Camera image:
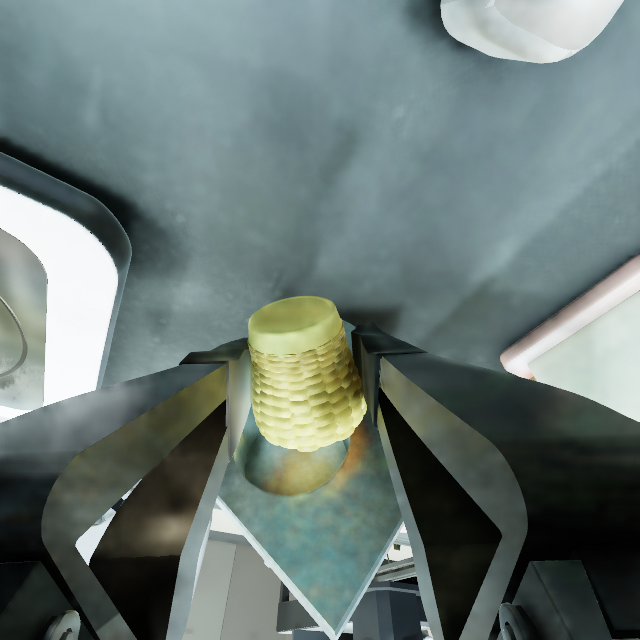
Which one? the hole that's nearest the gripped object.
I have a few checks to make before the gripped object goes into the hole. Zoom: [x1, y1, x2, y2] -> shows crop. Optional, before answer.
[90, 310, 420, 640]
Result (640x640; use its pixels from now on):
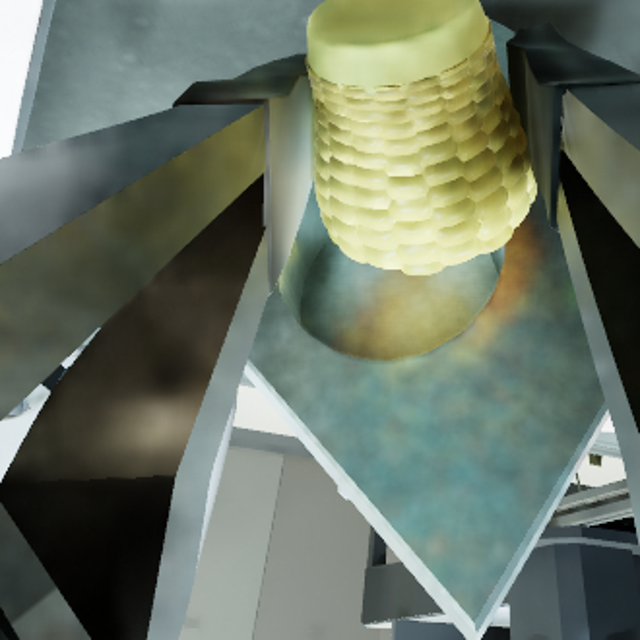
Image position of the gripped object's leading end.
(430, 191)
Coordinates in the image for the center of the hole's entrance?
(391, 238)
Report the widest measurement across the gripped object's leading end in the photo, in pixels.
214
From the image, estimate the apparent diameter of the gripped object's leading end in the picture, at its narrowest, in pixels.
147
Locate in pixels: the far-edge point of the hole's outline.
(382, 145)
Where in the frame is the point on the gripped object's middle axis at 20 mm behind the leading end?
(411, 98)
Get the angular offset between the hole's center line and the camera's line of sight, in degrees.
29
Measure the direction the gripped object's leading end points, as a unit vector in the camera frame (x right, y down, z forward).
[0.15, 0.89, 0.44]
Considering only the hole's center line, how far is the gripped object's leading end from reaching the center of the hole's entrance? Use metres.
0.0061 m
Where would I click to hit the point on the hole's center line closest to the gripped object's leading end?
(388, 220)
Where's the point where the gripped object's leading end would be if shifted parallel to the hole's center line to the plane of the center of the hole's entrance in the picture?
(431, 209)
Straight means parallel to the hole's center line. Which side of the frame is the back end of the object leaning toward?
Left
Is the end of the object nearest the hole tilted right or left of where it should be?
right
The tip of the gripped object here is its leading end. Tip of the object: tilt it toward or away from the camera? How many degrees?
Away, 17°
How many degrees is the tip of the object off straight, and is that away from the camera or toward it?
17°, toward the camera
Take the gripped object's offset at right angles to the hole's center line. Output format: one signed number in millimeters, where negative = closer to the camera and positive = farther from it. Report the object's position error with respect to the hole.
4.5
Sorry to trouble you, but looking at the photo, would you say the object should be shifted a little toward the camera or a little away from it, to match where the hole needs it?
toward
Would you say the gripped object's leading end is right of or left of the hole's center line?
Right
